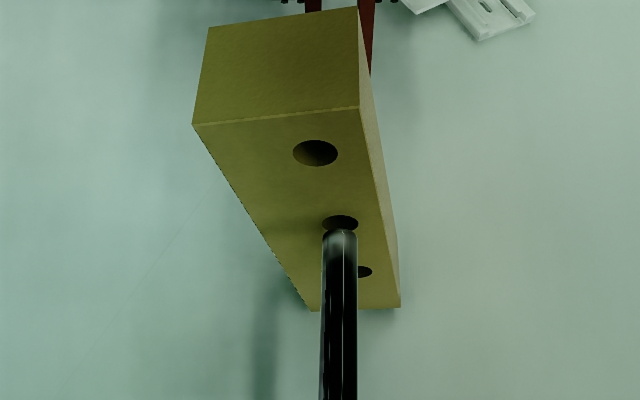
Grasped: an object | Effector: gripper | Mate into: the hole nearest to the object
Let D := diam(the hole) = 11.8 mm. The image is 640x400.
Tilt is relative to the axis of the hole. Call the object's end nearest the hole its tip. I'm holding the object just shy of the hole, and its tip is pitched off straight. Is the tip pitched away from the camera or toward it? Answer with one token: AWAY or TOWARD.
TOWARD
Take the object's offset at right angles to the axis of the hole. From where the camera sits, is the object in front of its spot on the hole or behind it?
in front
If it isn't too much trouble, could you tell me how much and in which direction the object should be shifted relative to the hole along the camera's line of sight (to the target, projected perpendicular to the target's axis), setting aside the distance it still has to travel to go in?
1.8 mm away from the camera
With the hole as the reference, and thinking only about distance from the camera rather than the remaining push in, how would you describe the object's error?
Closer to the camera than the target
